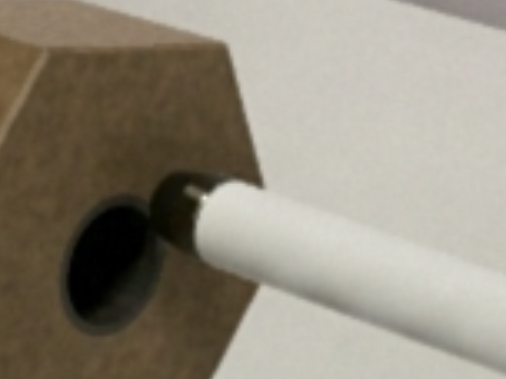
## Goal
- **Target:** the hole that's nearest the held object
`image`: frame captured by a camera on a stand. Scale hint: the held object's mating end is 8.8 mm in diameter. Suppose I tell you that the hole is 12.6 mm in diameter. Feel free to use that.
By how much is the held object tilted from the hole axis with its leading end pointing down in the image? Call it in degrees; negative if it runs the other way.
-1
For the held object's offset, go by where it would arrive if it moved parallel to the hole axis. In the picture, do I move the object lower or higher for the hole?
Move it lower in the picture.
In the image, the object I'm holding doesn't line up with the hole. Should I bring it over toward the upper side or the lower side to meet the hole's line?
lower
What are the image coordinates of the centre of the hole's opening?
(113, 265)
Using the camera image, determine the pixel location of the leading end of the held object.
(160, 199)
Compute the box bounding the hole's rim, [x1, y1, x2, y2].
[67, 204, 157, 326]
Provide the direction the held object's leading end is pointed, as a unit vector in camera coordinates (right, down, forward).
[-0.76, -0.27, 0.60]
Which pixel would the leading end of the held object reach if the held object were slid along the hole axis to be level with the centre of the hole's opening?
(136, 191)
